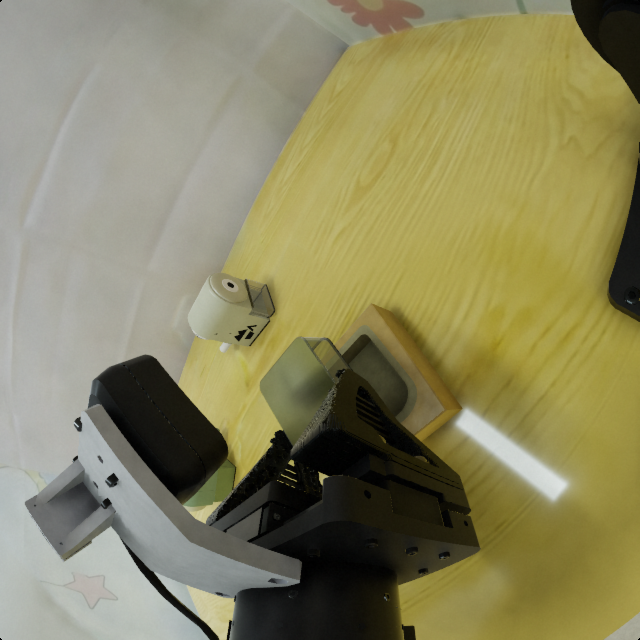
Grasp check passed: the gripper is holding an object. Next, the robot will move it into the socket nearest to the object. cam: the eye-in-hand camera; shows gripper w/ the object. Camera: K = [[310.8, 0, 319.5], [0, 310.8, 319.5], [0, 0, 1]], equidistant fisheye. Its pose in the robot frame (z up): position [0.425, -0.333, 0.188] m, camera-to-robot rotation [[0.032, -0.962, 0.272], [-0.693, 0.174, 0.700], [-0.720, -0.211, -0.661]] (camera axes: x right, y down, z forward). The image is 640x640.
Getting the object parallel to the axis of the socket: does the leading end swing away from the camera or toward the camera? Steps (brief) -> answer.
Leading end at (328, 396)
20 mm back along its center line: (306, 401)
If it were straight, that would be at (303, 395)
The difference has a component of 3.7 px toward the camera
At about 1.19 px/mm, that's 3.7 / 1.19 = 3.1 mm
Its tail end leans asin(3.1 / 20) = 9° that way, so its leading end points away from the camera
Final answer: toward
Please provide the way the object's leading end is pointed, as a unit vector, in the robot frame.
[0.18, 0.14, -0.97]
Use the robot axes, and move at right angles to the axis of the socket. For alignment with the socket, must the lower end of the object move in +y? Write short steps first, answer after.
Move down in the image ≈ -6.7 mm, along [-1.00, 0.07, 0.00]
Move away from the camera ≈ -3.4 mm, along [0.07, 1.00, 0.00]
y: -6.7 × 0.07 + -3.4 × 1.0 = -3.9 mm
Final answer: no
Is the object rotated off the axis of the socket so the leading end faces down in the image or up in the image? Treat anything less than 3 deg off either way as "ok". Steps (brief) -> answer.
Leading end at (328, 396)
20 mm back along its center line: (306, 401)
If it were straight, that would be at (303, 395)
The difference has a component of 6.1 px down in the image
At about 1.79 px/mm, that's 6.1 / 1.79 = 3.4 mm
Its tail end leans asin(3.4 / 20) = 10° that way, so its leading end points up in the image
Final answer: up
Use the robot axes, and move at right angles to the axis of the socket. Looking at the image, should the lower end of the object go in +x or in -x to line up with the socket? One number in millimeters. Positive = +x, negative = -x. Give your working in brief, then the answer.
Move down in the image ≈ -6.7 mm, along [-1.00, 0.07, 0.00]
Move away from the camera ≈ -3.4 mm, along [0.07, 1.00, 0.00]
x: -6.7 × -1.0 + -3.4 × 0.07 = 6.5 mm
Final answer: 6.5
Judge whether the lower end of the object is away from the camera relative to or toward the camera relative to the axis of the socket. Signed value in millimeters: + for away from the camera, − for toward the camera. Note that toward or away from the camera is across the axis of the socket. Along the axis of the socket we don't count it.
3.4
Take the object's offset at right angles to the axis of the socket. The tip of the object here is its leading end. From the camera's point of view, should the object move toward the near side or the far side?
Toward the near side.
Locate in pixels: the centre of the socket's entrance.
(361, 388)
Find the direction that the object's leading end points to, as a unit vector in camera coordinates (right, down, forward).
[0.61, 0.06, 0.79]
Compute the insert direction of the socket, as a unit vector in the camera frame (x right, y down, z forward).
[0.72, 0.21, 0.66]
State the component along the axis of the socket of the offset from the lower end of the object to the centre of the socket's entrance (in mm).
27.5 mm
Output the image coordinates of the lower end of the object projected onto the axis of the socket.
(333, 386)
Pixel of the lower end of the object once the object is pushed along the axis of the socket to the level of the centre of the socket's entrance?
(357, 398)
